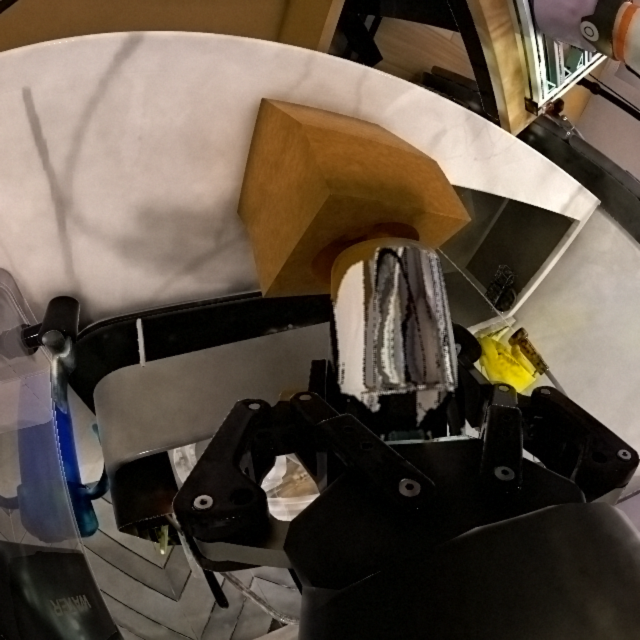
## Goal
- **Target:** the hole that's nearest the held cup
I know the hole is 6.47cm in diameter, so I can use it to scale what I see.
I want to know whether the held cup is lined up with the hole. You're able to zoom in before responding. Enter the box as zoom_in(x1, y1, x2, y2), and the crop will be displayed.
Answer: zoom_in(190, 60, 580, 450)
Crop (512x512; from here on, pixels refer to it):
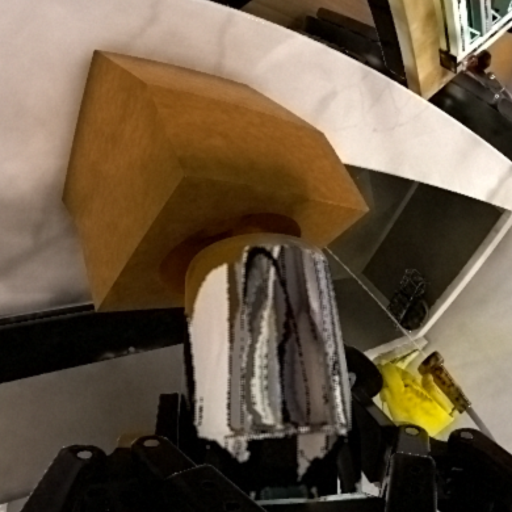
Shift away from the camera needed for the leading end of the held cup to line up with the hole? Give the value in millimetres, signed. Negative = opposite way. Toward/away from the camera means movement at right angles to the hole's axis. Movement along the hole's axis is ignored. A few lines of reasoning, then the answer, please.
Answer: Leading end at (256, 262), hole at (231, 258)
Gap along the axis ≈ 8.4 mm
Pushed straight in, it lands at (249, 245)
Its miss has a component of 5.7 px toward the camera
Scale that way ≈ 1.04 px/mm
Offset = 5.7 / 1.04 = 5.5 mm
Answer: +5.5
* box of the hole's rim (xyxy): [157, 213, 301, 294]
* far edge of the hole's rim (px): (242, 284)
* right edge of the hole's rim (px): (301, 232)
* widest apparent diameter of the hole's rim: 151 px
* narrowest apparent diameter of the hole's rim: 67 px
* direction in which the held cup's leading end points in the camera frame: [-0.01, -0.97, 0.26]
